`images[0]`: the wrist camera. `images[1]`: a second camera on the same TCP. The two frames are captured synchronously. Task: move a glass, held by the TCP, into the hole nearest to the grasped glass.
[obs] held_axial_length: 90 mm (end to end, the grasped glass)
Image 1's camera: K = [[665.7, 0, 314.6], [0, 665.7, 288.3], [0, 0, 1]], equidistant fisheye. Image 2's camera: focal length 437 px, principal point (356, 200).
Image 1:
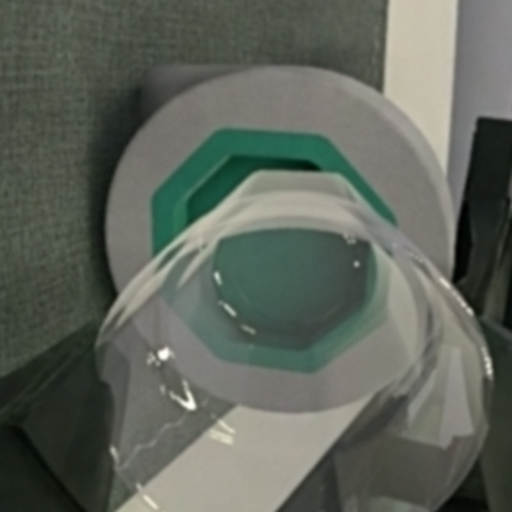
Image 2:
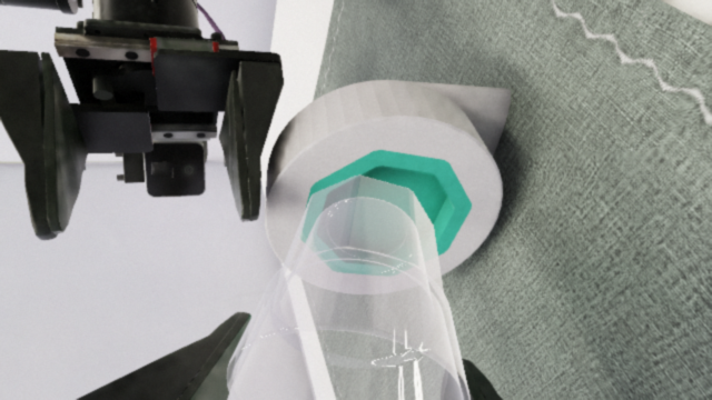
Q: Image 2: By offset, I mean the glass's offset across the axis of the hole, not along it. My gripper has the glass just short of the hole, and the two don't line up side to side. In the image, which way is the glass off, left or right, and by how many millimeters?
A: Left, 10.3 mm
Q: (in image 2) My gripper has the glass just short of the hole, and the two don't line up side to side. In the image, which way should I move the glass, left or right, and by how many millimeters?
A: Right, 10.3 mm
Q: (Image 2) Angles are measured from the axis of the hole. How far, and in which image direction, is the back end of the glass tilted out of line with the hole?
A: 12° to the left
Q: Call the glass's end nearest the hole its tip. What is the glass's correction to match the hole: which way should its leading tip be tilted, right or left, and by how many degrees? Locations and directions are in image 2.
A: Left, 12 degrees
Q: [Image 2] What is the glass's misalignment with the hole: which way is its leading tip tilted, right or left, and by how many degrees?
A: Right, 12 degrees
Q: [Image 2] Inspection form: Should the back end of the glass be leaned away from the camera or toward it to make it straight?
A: The back end should be leaned 5° away from the camera.
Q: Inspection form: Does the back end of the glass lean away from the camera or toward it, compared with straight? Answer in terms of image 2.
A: The back end leans 5° toward the camera.
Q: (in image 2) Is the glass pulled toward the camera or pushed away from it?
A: pulled
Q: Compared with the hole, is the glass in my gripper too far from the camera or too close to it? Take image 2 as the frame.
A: It's too close to the camera.
